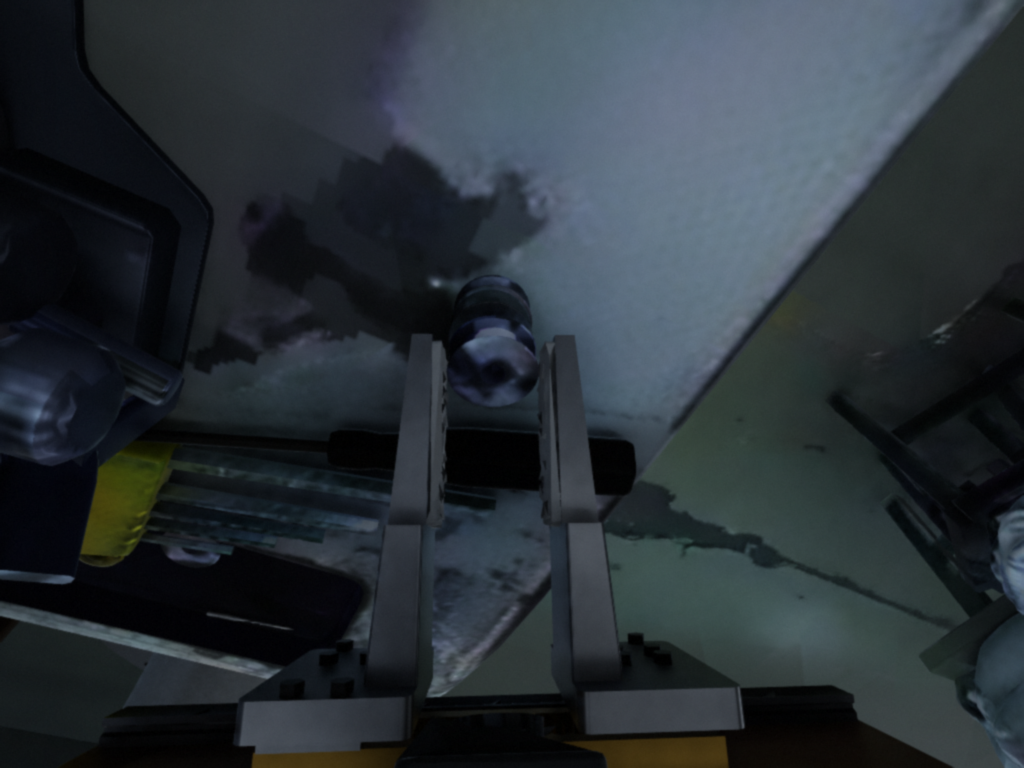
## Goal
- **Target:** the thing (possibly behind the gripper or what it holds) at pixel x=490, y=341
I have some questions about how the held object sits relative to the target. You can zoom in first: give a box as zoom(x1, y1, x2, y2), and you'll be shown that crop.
zoom(420, 240, 600, 420)
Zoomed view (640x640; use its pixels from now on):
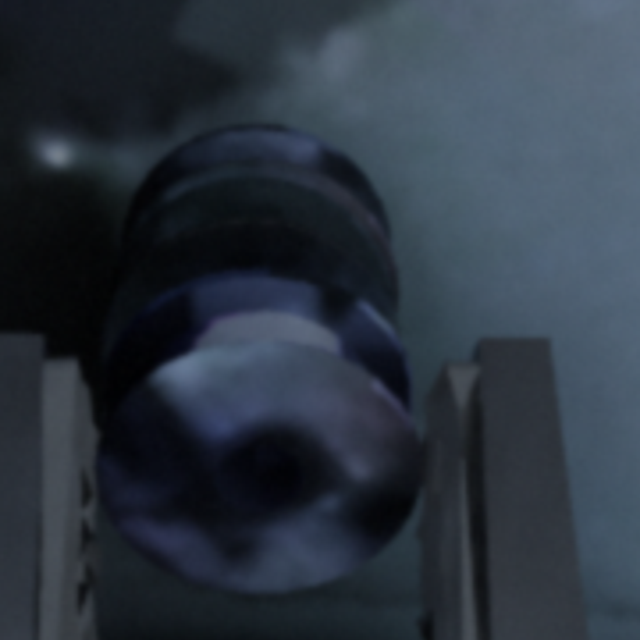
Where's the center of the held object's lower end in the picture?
(258, 396)
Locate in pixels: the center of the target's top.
(252, 360)
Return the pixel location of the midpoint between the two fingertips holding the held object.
(260, 395)
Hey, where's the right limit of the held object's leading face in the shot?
(414, 395)
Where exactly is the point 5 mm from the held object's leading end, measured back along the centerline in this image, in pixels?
(259, 440)
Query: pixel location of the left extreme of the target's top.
(99, 360)
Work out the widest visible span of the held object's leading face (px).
311
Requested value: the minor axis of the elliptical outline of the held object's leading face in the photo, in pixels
246
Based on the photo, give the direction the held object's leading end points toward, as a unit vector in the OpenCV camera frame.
[-0.04, -0.66, 0.75]
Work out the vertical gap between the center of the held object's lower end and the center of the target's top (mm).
5.4
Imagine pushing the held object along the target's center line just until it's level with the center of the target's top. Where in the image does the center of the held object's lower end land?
(258, 363)
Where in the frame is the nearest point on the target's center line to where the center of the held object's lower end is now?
(252, 393)
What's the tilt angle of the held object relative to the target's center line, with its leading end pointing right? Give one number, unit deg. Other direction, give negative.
-1
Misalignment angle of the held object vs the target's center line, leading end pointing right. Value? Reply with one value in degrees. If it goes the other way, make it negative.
-1
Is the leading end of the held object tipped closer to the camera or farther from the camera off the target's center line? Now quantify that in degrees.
11 deg closer
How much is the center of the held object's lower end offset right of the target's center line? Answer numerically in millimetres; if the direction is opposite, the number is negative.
0.4
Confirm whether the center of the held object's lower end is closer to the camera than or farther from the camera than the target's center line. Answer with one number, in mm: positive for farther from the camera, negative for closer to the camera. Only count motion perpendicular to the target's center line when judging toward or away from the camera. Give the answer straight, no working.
0.2
